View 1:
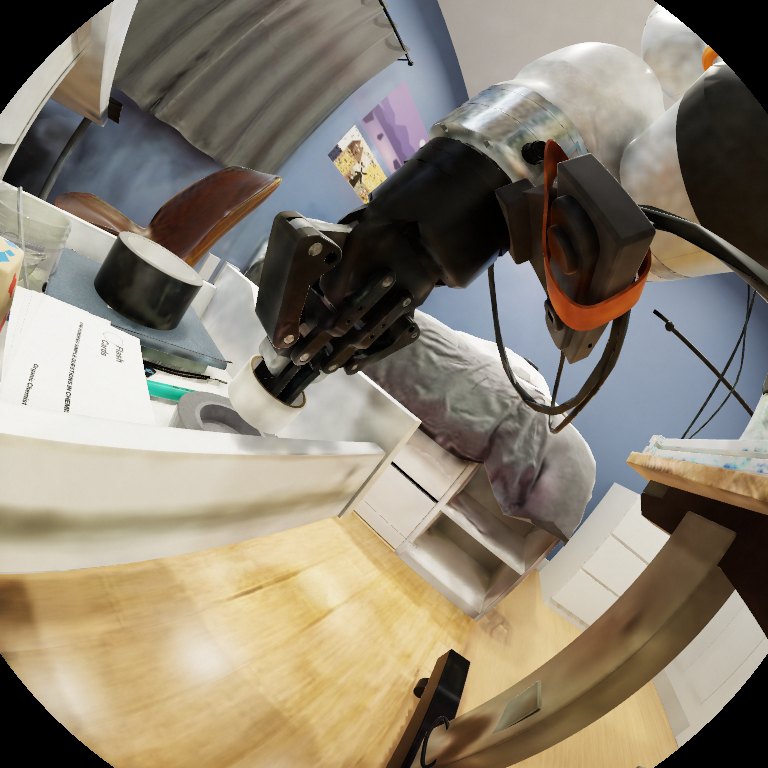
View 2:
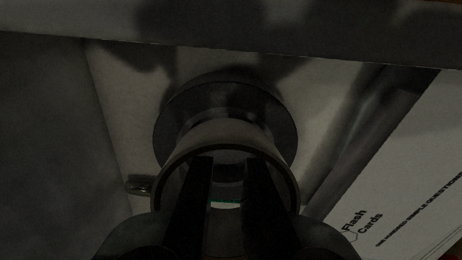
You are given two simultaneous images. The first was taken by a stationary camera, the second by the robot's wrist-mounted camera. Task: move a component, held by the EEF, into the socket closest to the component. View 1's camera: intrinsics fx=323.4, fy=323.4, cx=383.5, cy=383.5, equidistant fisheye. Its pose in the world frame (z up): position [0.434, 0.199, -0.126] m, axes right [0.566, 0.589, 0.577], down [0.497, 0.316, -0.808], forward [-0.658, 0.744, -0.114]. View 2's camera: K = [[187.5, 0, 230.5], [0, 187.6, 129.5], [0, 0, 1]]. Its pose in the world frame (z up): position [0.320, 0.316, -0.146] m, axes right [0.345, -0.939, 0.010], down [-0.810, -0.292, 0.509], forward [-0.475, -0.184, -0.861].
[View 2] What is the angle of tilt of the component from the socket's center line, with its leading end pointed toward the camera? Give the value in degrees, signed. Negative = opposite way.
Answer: -13

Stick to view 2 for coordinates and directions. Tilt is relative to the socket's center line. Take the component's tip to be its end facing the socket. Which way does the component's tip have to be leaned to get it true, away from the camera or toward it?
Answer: Toward

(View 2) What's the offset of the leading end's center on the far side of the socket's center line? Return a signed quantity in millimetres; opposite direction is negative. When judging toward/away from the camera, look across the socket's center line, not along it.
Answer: -10.6

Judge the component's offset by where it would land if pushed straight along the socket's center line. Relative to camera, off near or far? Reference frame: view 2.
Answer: Near
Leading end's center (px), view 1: (257, 405)
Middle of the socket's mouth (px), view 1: (231, 426)
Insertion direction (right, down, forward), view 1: [-0.58, 0.81, 0.11]
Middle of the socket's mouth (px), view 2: (225, 152)
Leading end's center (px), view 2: (226, 170)
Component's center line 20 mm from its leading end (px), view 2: (226, 202)
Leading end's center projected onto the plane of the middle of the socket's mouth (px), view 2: (226, 136)
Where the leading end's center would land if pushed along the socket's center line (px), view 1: (239, 436)
